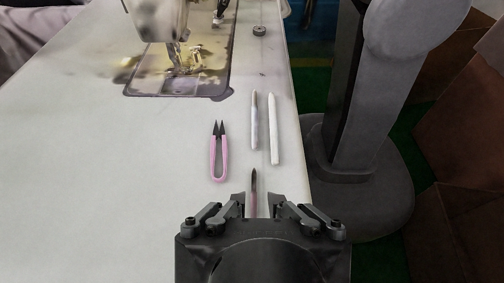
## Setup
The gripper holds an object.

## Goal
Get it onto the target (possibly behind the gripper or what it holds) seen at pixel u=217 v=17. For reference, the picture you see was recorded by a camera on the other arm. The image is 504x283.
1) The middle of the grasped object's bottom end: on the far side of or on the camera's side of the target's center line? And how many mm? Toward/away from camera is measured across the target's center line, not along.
Hard to tell from this view: probably between 16.0 mm to the camera's side and 7.0 mm to the far side. A closer look or another angle would help.

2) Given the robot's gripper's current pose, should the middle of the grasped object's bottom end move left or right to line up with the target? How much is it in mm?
Unclear from this view: somewhere between 12.0 mm left and 1.0 mm left. A closer look or another angle would help.

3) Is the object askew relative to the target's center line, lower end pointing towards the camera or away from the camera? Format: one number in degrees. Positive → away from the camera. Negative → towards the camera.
1
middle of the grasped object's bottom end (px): x=218, y=16
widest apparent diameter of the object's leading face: 10 px
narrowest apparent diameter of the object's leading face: 5 px
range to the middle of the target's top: 62.8 cm
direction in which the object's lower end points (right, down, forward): [0.01, 0.58, 0.82]
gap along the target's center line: 2.0 mm
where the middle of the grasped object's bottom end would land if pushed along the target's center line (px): x=219, y=17
